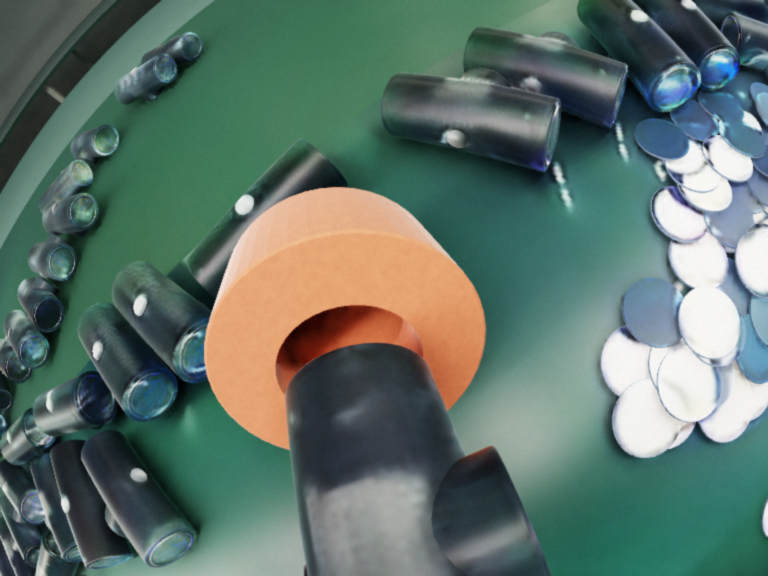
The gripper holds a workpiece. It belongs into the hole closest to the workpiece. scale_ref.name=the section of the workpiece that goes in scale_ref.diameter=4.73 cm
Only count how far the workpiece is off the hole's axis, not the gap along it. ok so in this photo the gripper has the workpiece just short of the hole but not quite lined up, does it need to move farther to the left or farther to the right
farther to the left
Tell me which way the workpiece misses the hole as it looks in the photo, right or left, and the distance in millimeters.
Right, 1.0 millimeters
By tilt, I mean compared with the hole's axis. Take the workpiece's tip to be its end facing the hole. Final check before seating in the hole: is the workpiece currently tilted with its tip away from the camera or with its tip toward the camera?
It is tilted with its tip 11° toward the camera.
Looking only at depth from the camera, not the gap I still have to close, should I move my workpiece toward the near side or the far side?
Toward the far side.
